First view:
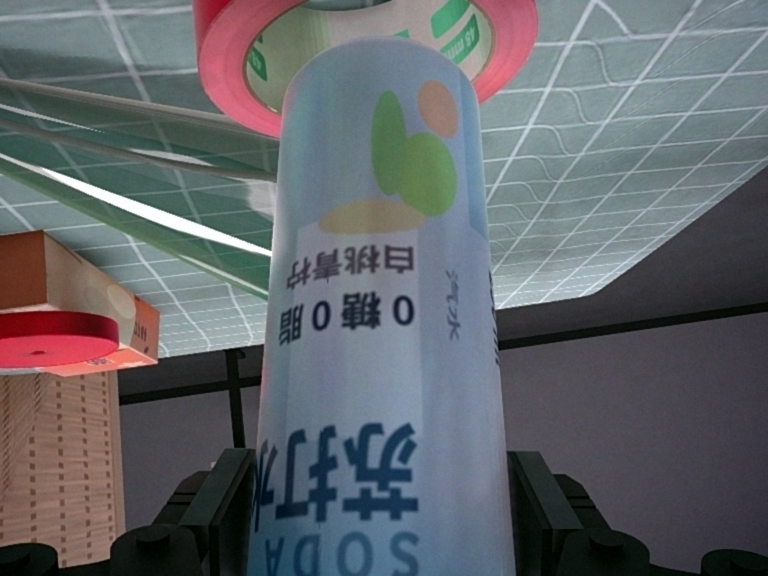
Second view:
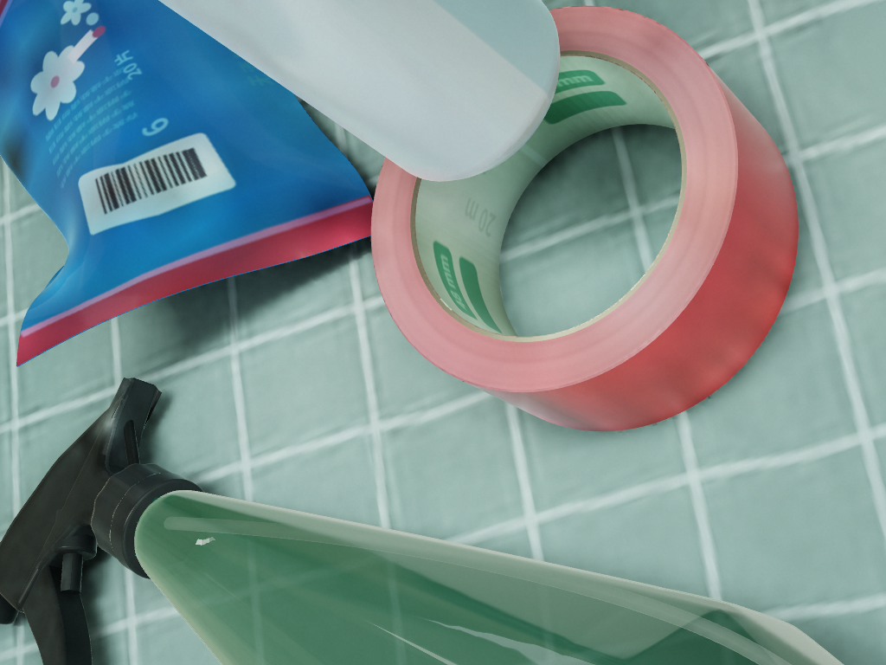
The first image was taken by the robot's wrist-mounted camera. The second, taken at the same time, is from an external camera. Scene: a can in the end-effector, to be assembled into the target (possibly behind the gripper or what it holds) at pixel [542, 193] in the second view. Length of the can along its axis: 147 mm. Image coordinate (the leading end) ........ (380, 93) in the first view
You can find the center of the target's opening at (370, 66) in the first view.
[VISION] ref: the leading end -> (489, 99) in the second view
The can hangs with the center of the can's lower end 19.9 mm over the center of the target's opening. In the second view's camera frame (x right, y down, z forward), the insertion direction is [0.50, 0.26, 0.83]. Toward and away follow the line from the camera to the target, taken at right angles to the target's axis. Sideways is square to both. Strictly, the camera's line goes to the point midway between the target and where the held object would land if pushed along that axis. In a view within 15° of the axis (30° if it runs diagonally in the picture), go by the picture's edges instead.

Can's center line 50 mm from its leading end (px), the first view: (380, 256)
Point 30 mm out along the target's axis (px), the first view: (384, 157)
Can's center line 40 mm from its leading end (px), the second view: (379, 13)
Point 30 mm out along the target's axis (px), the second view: (484, 150)
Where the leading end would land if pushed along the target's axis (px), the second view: (526, 129)
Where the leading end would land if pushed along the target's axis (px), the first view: (370, 29)

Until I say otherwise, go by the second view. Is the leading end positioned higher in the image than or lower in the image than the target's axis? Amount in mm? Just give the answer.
Higher, 10.2 mm

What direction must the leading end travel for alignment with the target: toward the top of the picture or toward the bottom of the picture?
Down

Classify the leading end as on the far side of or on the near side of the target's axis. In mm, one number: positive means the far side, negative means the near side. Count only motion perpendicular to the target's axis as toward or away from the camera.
+15.6

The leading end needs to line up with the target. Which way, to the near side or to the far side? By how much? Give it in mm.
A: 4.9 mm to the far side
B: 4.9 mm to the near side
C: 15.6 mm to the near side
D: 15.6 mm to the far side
C

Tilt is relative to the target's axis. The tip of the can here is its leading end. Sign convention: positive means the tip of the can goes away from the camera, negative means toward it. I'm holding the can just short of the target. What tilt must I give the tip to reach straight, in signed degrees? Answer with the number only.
14.3

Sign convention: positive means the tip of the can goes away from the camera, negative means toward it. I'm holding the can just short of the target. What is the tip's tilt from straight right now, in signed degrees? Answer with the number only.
-14.3
